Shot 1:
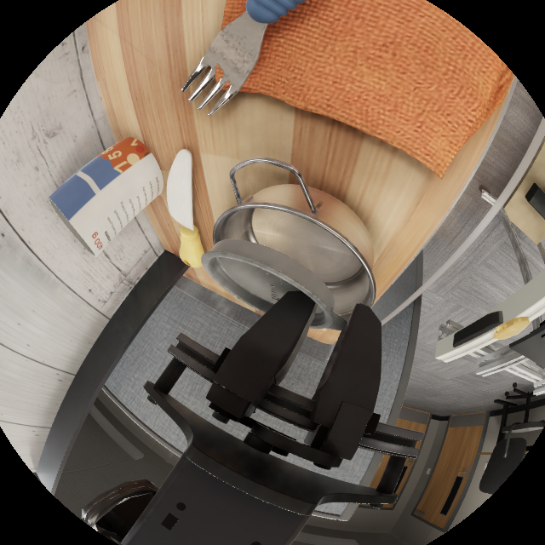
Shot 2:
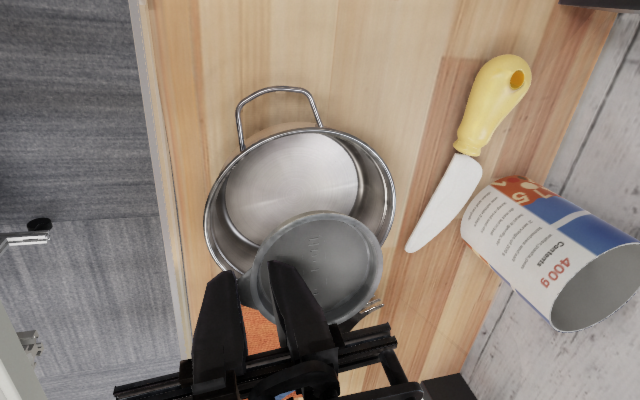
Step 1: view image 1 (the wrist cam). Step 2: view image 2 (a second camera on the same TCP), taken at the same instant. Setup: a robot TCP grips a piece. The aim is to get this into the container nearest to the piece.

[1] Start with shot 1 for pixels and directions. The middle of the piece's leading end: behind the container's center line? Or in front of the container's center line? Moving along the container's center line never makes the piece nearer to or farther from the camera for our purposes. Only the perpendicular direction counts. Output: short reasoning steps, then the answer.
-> Shot 1: leading end at (271, 281), container at (286, 278)
Shot 2: leading end at (315, 267), container at (306, 223)
Let g be the gap along the axis, d the offset away from shot 1's camera, and s the offset to the right in shot 1
s ≈ -5.6 mm
In shot 1 it looks 4.3 mm out along the axis: 0.86 g + 0.5 d + 0.01 s = 4.3
In shot 2 it looks 21.3 mm out along the axis: 0.58 g - 0.66 d - 0.47 s = 21.3
Solving: g = 14.2 mm, d = -15.8 mm
Final answer: in front
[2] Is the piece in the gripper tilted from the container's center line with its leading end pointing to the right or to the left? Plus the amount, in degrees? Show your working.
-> Leading end at (271, 281)
10 mm back along its center line: (261, 300)
If it were straight, that would be at (261, 299)
The difference has a component of 0.9 px to the right
At about 2.29 px/mm, that's 0.9 / 2.29 = 0.4 mm
Its tail end leans asin(0.4 / 10) = 2° that way, so its leading end points to the left
Final answer: 2° left
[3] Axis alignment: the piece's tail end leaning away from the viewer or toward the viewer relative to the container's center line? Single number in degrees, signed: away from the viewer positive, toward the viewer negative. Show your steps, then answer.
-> If it were straight, the piece would be seen about 62° from end-on
It's seen about 70° from end-on
Its tail end leans 70 - 62 = 8° away from the viewer, so its leading end points toward the viewer
Final answer: 8
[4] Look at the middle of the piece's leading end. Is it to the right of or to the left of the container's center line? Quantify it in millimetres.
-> 5.6 mm left
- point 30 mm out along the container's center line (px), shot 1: (260, 325)
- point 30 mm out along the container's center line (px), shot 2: (322, 261)
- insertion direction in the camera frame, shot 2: [-0.26, -0.48, 0.84]
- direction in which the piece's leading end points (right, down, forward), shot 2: [-0.26, -0.36, 0.90]
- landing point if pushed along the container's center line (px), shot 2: (308, 249)
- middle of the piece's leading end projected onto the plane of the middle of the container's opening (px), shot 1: (284, 259)
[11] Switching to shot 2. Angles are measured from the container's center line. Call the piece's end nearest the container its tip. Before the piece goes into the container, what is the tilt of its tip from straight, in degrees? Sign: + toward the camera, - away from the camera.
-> -7°
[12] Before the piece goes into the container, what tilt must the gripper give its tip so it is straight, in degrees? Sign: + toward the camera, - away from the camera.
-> +7°
